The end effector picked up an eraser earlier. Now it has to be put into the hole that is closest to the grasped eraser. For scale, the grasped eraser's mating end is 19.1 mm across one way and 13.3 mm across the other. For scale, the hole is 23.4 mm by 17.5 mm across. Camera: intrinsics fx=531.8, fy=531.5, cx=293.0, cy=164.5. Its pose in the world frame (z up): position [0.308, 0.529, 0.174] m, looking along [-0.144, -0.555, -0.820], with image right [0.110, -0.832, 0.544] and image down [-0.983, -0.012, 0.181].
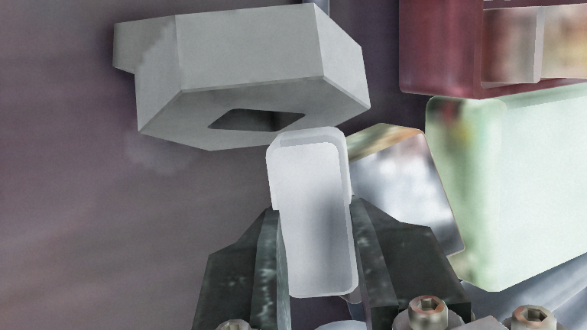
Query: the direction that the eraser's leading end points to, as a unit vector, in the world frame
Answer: [0.97, 0.25, -0.04]
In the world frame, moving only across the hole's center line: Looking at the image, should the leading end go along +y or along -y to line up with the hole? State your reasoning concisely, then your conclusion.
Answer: Move right ≈ -12.2 mm, along [0.23, -0.83, 0.50]
Move to the far side ≈ 15.5 mm, along [-0.34, -0.55, -0.76]
y: -12.2 × -0.83 + 15.5 × -0.55 = 1.6 mm
Answer: +y
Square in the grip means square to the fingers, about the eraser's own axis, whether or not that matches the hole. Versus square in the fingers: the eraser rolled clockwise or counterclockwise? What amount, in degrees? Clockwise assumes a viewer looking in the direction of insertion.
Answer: Counterclockwise, 8°
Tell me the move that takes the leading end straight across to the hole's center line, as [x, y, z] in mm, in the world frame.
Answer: [-8.1, 1.6, -17.9]
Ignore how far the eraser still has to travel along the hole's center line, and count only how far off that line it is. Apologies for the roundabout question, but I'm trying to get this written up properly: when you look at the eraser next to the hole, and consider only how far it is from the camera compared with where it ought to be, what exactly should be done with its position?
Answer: Move it farther from the camera
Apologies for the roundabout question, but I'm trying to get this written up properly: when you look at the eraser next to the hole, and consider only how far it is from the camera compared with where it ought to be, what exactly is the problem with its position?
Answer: It's too close to the camera
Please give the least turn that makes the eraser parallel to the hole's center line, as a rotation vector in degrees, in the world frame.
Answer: [-6, 21, -14]
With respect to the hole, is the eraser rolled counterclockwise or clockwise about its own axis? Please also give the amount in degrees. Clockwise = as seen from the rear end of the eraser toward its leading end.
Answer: Counterclockwise, 43°
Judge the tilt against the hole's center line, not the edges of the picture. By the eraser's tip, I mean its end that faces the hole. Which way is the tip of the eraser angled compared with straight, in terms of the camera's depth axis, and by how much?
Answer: Toward the camera, 26°
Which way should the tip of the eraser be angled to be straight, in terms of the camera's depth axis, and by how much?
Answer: Away from the camera, 26°
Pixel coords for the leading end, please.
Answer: [305, 132]
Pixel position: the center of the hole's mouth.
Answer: [256, 121]
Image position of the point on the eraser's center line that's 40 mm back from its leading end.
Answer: [323, 280]
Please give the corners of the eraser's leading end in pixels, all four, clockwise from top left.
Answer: [276, 130], [340, 123], [338, 134], [267, 141]
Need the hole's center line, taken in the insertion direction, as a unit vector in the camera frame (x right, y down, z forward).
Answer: [-0.12, -0.97, 0.20]
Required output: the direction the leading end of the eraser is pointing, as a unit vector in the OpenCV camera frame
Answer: [-0.13, -0.96, -0.24]
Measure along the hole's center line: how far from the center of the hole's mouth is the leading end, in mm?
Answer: 9.1 mm
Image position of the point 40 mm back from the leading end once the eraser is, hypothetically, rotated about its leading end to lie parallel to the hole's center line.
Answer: [327, 299]
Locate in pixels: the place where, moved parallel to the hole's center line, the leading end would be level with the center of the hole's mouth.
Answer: [300, 97]
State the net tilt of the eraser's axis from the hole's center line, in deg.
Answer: 26°
